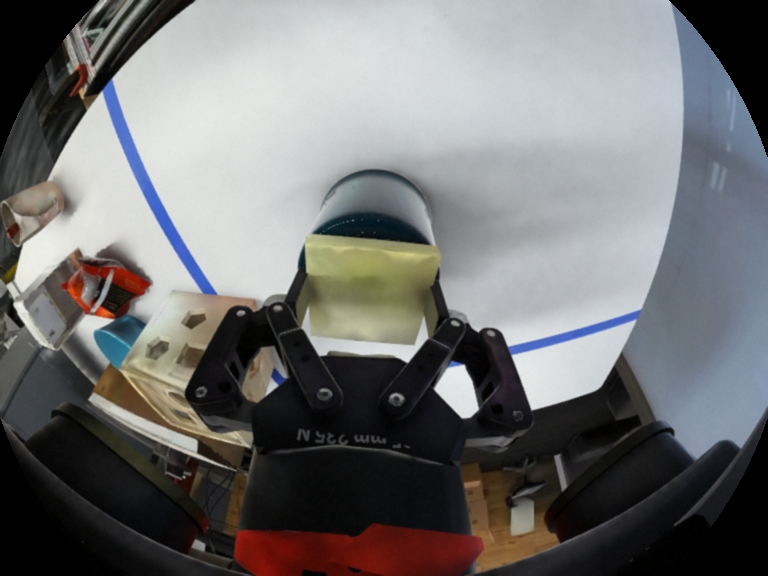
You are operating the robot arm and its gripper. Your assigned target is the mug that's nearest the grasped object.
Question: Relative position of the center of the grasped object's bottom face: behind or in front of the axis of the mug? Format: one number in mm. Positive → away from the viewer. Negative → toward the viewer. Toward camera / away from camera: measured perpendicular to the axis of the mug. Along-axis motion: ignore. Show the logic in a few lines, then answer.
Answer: Leading end at x=366, y=290, mug at x=367, y=283
Gap along the axis ≈ 2.5 mm
Pushed straight on, it lands at x=366, y=288
Its miss has a component of 5.2 px away from the viewer
Scale that way ≈ 1.19 px/mm
Offset = 5.2 / 1.19 = 4.4 mm
So: 4.4
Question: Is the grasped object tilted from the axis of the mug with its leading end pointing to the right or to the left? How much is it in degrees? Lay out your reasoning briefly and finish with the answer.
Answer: Leading end at x=366, y=290
10 mm back along its center line: x=365, y=300
If it were straight, that would be at x=365, y=300
The difference has a component of 0.1 px to the right
At about 1.59 px/mm, that's 0.1 / 1.59 = 0.1 mm
Its rear end leans asin(0.1 / 10) = 1° that way, so its leading end points to the left
So: 1 degree left
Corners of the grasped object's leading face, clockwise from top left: x=307, y=231, x=437, y=246, x=412, y=335, x=312, y=325
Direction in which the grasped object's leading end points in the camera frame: [0.02, -0.62, 0.78]
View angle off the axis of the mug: 38 degrees
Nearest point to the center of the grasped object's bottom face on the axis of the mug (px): x=367, y=285
